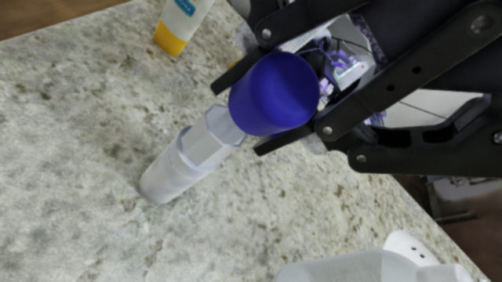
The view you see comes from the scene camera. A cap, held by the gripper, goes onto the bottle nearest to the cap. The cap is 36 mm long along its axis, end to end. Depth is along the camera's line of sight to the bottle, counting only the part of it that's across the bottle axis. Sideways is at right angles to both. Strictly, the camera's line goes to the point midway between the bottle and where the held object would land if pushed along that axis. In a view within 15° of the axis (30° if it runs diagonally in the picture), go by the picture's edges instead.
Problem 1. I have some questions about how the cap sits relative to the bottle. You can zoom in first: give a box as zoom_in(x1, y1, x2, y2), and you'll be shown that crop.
zoom_in(150, 20, 340, 210)
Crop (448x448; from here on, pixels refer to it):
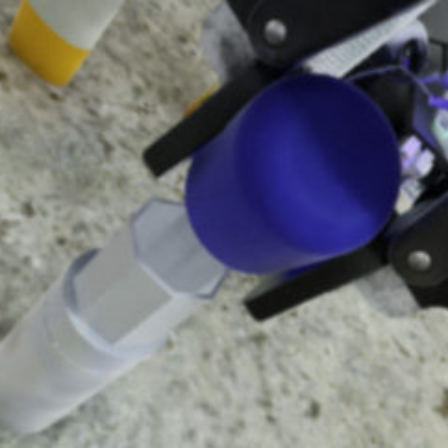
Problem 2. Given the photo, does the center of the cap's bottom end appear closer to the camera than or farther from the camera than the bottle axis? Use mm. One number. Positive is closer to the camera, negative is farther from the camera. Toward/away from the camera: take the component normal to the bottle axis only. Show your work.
Leading end at [256, 200], bottle at [181, 247]
Gap along the axis ≈ 21.3 mm
Pushed straight on, it lands at [206, 242]
Its miss has a component of 21.3 px farther from the camera
Scale that way ≈ 2.65 px/mm
Offset = 21.3 / 2.65 = 8.0 mm
Final answer: -8.0
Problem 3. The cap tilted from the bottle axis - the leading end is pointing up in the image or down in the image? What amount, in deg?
5 deg up
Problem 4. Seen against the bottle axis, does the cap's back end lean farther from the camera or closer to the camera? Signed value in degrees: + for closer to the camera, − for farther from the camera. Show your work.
If it were straight, the cap would be seen about 54° from end-on
It's seen about 28° from end-on
Its back end leans 54 - 28 = 26° closer to the camera, so its leading end points farther from the camera
Final answer: 26
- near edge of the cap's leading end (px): [201, 243]
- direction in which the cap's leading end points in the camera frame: [-0.38, 0.09, 0.92]
